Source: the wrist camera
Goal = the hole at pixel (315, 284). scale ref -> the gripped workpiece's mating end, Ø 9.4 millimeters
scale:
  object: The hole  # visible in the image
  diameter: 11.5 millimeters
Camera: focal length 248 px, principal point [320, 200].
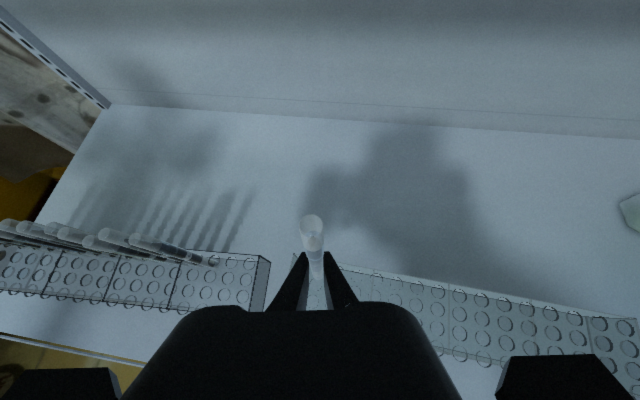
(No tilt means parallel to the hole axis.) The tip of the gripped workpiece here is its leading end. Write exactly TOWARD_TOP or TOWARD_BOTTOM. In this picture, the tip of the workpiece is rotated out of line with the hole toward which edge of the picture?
TOWARD_BOTTOM
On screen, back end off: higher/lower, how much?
Higher, 2°
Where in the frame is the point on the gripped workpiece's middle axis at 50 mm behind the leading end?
[316, 263]
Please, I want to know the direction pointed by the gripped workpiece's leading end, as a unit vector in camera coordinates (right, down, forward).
[0.02, 0.42, 0.91]
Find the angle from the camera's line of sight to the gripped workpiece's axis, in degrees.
8°
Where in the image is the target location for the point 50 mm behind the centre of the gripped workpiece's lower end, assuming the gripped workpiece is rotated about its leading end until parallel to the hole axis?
[311, 266]
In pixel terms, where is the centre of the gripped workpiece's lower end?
[318, 274]
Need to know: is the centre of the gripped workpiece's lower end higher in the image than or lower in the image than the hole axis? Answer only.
Higher
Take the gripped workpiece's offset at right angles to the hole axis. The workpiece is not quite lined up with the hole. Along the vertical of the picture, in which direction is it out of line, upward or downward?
Upward
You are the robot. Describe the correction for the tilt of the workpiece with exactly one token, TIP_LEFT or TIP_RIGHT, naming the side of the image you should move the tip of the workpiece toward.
TIP_RIGHT
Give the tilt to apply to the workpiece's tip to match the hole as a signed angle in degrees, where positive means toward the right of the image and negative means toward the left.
+4°
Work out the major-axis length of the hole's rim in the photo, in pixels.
13 px
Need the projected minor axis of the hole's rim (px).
12 px
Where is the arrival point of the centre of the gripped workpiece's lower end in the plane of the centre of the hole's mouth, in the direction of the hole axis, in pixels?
[321, 277]
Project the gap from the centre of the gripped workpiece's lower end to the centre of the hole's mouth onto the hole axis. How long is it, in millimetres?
Can't tell exactly when looking along the axis: roughly 20 to 46 mm. A look from the side would help.
